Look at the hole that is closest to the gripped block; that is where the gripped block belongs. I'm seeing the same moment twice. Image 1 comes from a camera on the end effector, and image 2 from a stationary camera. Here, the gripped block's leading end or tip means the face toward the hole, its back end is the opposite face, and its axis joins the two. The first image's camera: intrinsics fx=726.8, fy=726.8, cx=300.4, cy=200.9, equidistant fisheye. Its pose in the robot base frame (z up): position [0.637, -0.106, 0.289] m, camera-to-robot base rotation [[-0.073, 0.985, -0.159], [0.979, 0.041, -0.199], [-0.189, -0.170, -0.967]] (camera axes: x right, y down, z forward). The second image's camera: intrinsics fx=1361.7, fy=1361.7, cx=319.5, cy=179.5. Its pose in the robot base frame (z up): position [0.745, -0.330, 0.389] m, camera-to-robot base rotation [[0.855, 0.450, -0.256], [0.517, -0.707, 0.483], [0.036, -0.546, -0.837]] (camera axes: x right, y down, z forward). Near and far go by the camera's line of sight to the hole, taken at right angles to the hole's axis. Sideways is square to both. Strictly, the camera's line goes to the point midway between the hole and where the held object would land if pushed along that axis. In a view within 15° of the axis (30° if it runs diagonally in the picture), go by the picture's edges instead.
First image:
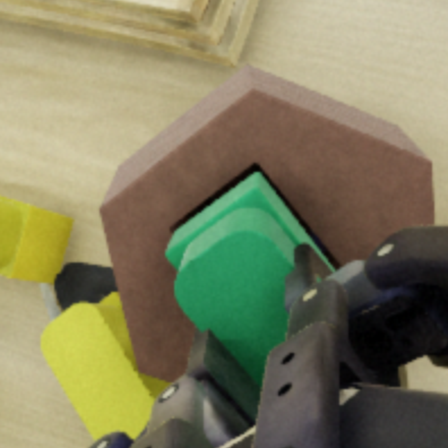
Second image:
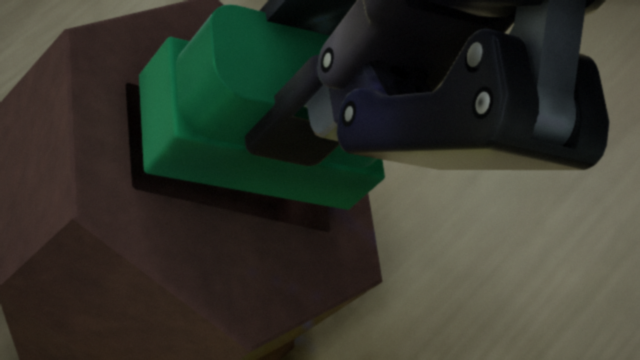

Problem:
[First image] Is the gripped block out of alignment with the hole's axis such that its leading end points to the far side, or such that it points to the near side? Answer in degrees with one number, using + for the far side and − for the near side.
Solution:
5

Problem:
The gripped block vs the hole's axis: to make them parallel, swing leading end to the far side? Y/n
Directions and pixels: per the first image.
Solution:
no

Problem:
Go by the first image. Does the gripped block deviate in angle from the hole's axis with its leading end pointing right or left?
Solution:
right

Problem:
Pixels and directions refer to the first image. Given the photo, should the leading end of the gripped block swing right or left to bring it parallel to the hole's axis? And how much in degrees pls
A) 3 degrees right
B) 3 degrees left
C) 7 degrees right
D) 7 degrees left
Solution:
B

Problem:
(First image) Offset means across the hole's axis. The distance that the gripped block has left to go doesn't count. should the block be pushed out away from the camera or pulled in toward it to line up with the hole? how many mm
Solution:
pushed out away from the camera, 0.7 mm

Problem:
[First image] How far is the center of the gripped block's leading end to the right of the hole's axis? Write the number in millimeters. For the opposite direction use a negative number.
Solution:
0.0

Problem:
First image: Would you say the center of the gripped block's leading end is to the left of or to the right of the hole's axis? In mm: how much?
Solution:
0.0 mm

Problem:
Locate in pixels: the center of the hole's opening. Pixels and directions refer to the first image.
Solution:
(278, 273)

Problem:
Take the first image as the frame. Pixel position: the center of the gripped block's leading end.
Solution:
(280, 285)

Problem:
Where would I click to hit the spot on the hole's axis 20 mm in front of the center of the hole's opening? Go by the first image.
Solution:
(283, 304)

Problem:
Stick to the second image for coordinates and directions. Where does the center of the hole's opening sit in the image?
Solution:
(230, 159)

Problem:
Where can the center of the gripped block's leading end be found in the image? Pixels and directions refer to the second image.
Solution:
(246, 142)

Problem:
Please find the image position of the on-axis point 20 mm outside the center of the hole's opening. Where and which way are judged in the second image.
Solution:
(271, 125)

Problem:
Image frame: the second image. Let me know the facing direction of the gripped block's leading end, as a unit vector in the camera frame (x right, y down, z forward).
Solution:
[-0.50, 0.47, 0.73]

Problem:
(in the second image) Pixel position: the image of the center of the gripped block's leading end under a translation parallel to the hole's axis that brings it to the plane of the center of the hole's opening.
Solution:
(228, 158)

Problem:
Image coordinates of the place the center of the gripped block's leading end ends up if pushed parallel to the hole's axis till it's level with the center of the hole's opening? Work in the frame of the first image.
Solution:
(278, 271)
